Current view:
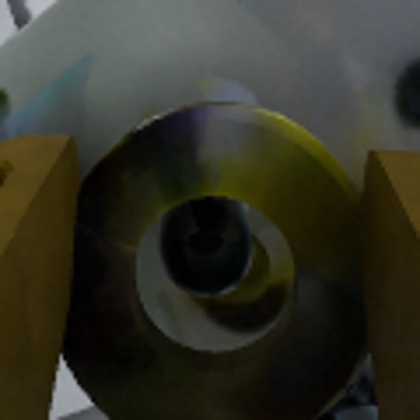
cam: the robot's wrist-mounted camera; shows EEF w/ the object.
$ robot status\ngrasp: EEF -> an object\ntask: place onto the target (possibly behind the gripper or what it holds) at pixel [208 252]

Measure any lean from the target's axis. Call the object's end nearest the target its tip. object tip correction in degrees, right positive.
-4

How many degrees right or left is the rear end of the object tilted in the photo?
4° left.

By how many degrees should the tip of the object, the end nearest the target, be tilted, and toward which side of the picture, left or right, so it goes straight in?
4° to the left

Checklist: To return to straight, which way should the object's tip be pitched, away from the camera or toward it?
The tip should be pitched 5° toward the camera.
